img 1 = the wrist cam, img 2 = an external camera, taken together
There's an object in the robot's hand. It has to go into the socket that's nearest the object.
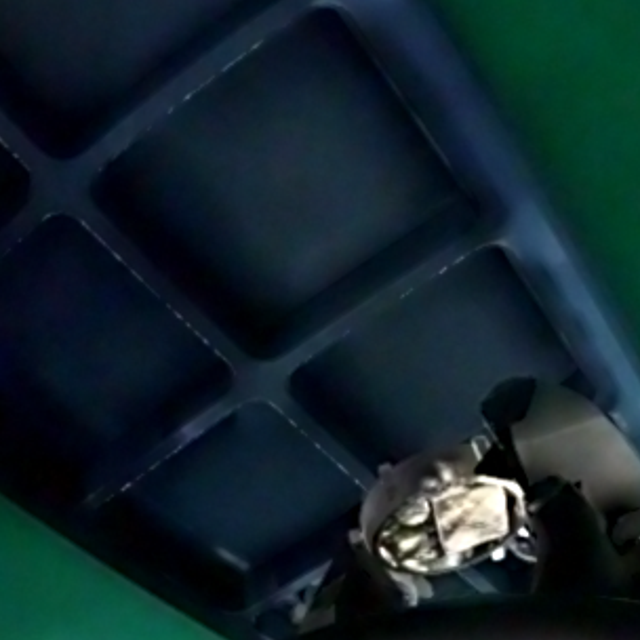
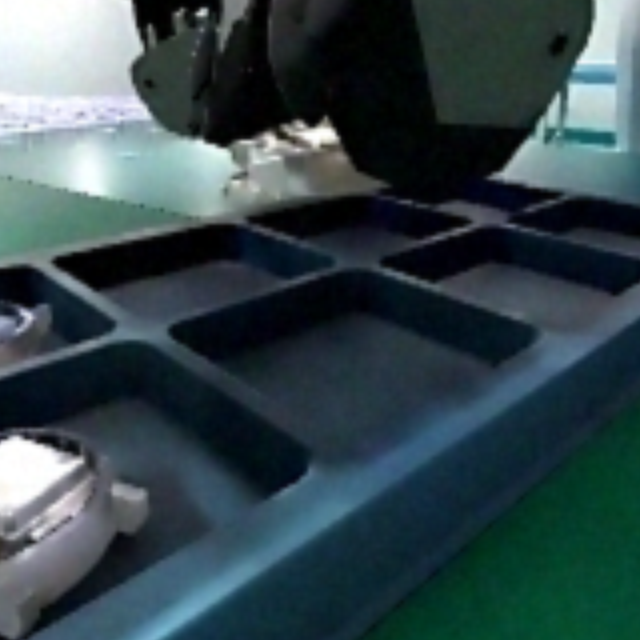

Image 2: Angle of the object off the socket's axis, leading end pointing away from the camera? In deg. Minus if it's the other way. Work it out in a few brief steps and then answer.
If it were straight, the object would be seen about 79° from end-on
It's seen about 74° from end-on
Its back end leans 79 - 74 = 5° nearer to the camera, so its leading end points further from the camera
So: 5
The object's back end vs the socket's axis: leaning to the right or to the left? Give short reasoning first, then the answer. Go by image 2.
Leading end at [339, 173]
10 mm back along its center line: [333, 128]
If it were straight, that would be at [339, 127]
The difference has a component of 5.4 px to the left
At about 4.6 px/mm, that's 5.4 / 4.6 = 1.2 mm
Its back end leans asin(1.2 / 10) = 7° that way, so its leading end points to the right
So: Left
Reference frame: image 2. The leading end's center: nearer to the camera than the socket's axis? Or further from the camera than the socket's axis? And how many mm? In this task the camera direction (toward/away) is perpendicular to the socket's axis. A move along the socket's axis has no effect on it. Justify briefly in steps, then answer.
Image 2: leading end at [339, 173], socket at [355, 330]
Image 1: leading end at [438, 494], socket at [451, 389]
Let g be the gap along the axis, d the offset away from image 2's camera, and s the offset to the right in image 2
s ≈ -3.5 mm
In image 2 it looks 35.0 mm out along the axis: 0.91 g + 0.42 d + 0.01 s = 35.0
In image 1 it looks -10.6 mm across the axis (right is positive): -0.89 d + 0.46 s = -10.6
Solving: g = 33.8 mm, d = 10.1 mm
So: 10.1 mm further
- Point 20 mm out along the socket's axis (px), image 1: [470, 441]
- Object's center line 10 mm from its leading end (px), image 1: [452, 530]
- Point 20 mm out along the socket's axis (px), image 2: [355, 245]
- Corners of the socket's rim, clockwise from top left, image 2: [158, 328], [357, 266], [551, 332], [351, 447]
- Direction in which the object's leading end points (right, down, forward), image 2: [0.10, 0.92, 0.39]
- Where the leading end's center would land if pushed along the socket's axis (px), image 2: [340, 312]
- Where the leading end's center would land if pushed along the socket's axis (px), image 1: [409, 399]
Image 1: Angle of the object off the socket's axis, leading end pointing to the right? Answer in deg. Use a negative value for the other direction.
-2
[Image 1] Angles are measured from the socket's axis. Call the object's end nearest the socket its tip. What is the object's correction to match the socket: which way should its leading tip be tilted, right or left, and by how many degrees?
Right, 2 degrees
